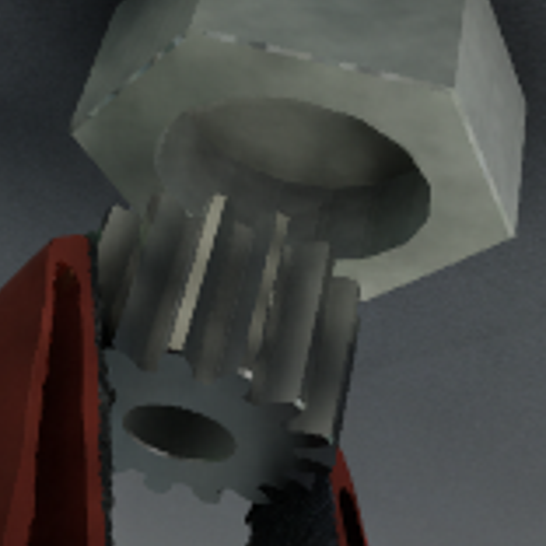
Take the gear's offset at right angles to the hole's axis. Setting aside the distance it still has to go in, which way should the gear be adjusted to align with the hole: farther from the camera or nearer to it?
Nearer
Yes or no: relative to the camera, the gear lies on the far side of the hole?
Yes
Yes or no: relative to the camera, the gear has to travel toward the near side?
Yes
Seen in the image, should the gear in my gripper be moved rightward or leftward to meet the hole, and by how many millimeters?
Rightward, 6.7 mm
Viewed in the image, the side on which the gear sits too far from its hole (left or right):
Left
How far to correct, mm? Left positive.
-6.7 mm
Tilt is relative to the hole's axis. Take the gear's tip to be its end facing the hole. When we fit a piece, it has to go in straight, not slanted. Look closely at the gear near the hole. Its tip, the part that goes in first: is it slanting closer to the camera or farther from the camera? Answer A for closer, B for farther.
B
